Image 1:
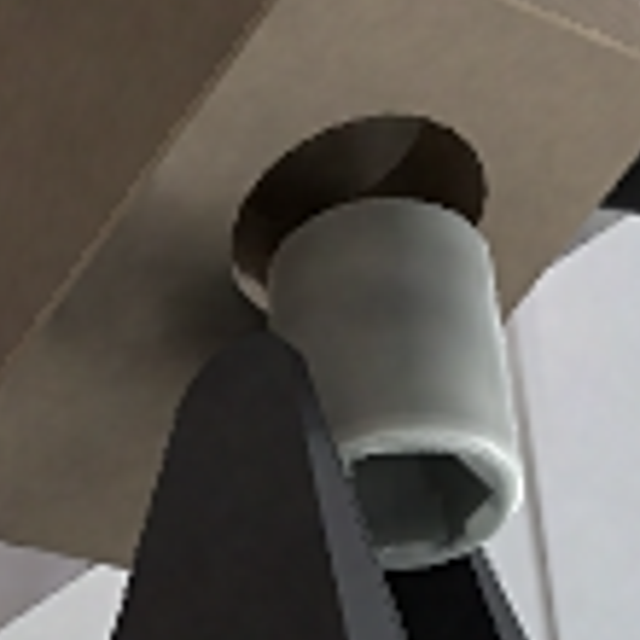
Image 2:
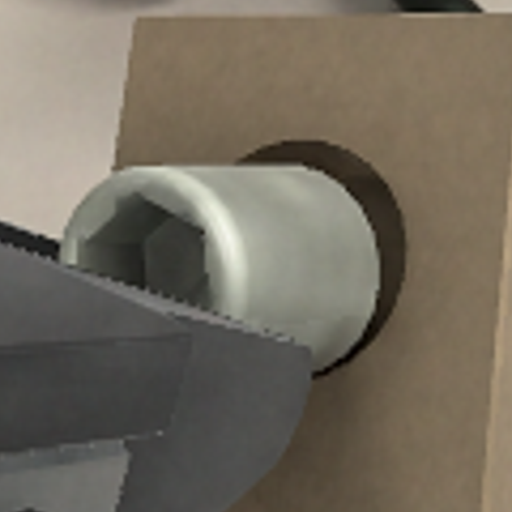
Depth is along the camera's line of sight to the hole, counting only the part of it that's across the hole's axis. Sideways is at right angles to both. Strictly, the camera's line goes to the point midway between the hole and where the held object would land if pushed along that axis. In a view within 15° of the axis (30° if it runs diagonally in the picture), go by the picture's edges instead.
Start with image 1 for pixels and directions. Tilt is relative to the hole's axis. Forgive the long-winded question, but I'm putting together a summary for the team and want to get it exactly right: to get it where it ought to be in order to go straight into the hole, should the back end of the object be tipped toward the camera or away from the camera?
Toward

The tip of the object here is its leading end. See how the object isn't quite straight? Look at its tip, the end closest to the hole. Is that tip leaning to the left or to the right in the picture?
Right

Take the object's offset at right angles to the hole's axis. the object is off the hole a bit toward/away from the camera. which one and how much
away, 2 mm

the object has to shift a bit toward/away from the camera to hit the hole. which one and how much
toward, 2 mm
